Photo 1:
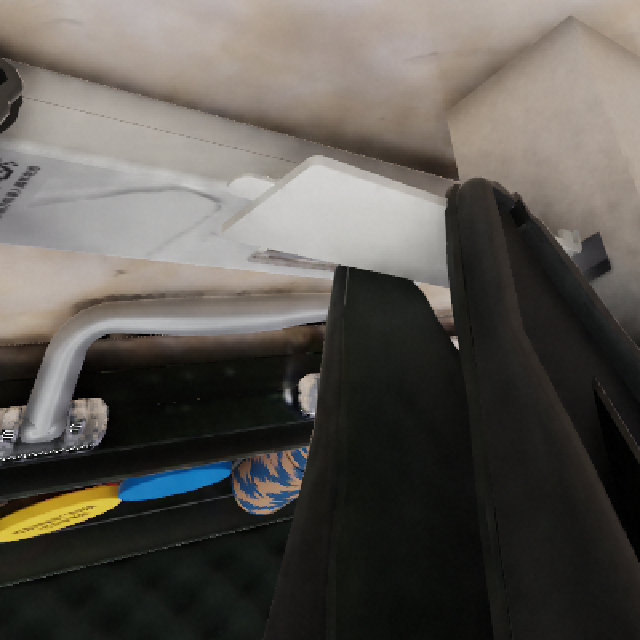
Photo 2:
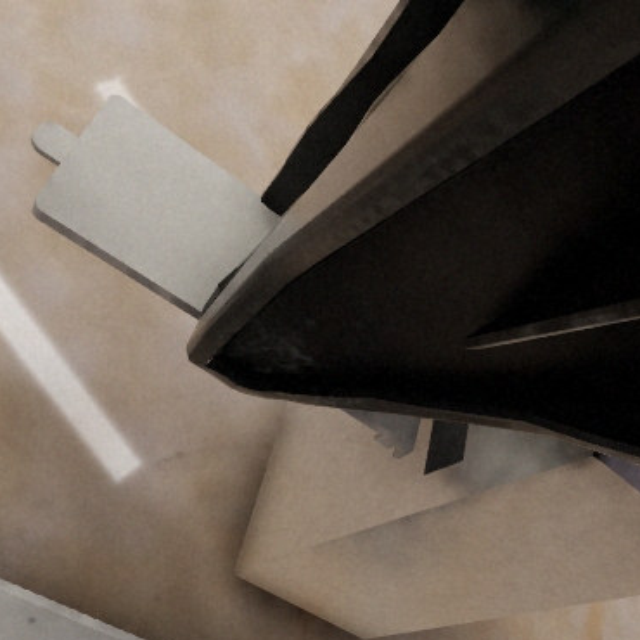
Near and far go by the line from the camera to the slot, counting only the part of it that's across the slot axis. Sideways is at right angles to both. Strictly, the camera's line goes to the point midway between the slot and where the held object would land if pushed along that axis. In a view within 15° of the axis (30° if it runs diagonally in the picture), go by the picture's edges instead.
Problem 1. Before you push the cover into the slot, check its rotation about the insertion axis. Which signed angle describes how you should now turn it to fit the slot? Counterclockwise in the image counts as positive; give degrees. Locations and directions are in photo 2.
+2°

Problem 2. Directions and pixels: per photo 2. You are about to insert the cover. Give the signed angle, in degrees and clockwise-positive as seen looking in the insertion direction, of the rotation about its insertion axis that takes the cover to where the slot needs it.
-2°

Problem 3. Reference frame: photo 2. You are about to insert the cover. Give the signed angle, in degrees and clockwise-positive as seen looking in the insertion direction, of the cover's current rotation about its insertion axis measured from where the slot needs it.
+2°

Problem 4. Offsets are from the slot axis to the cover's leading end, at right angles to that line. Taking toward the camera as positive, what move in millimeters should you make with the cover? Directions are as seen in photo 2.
1 mm

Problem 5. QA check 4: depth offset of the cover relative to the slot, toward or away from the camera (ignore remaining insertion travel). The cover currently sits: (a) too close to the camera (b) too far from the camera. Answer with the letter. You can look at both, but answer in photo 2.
b

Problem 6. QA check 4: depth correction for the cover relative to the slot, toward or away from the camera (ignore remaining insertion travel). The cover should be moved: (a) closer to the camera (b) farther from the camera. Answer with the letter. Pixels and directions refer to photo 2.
a

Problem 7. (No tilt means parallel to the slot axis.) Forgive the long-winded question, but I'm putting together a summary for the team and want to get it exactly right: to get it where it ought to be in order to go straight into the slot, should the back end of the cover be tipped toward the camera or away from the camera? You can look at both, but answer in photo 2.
Toward

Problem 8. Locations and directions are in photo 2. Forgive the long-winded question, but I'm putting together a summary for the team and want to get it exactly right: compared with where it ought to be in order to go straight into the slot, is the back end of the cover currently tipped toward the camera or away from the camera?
Away

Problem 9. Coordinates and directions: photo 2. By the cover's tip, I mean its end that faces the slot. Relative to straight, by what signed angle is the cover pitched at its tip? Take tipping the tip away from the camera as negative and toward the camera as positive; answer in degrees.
+5°

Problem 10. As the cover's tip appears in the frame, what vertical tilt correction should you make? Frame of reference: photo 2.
Tip tilted down

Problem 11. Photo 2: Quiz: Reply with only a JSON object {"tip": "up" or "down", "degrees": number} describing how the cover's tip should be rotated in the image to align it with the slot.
{"tip": "down", "degrees": 2}

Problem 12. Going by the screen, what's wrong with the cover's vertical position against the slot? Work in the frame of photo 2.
It's low

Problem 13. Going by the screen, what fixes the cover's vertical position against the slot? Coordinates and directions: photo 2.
Bring it higher

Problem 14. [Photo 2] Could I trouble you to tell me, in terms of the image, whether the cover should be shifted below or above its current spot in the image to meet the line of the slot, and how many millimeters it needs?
Above, 2 mm
